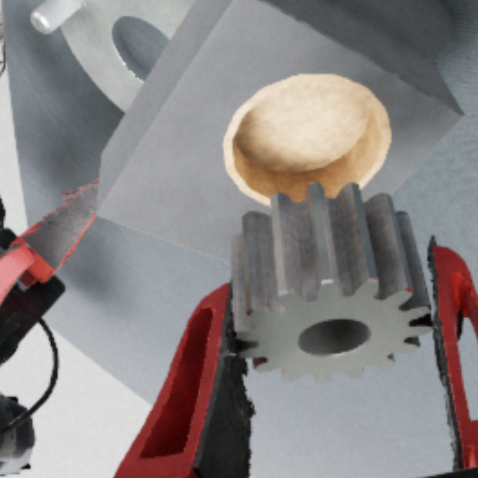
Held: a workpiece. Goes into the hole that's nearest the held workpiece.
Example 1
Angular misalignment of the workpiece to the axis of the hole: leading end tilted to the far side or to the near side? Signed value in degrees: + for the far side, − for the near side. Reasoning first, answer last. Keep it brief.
If it were straight, the workpiece would be seen about 47° from end-on
It's seen about 52° from end-on
Its rear end leans 52 - 47 = 5° to the far side, so its leading end points to the near side
=> -5
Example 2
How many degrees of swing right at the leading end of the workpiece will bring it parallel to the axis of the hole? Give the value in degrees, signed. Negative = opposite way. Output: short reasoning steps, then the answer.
Leading end at [321, 243]
20 mm back along its center line: [331, 316]
If it were straight, that would be at [338, 310]
The difference has a component of 7.9 px left
At about 4.7 px/mm, that's 7.9 / 4.7 = 1.7 mm
Its rear end leans asin(1.7 / 20) = 5° that way, so its leading end points right
=> -5
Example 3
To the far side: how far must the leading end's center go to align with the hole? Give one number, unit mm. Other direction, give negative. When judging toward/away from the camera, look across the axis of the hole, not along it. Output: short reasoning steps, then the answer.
Leading end at [321, 243], hole at [308, 146]
Gap along the axis ≈ 45.3 mm
Pushed straight in, it lands at [292, 128]
Its miss has a component of 21.5 px to the near side
Scale that way ≈ 2.77 px/mm
Offset = 21.5 / 2.77 = 7.8 mm
=> 7.8
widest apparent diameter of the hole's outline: 152 px
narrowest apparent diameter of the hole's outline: 119 px
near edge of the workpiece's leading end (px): [304, 182]
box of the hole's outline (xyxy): [231, 82, 382, 203]
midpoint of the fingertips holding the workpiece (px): [329, 283]
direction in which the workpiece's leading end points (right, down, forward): [-0.05, -0.74, 0.67]
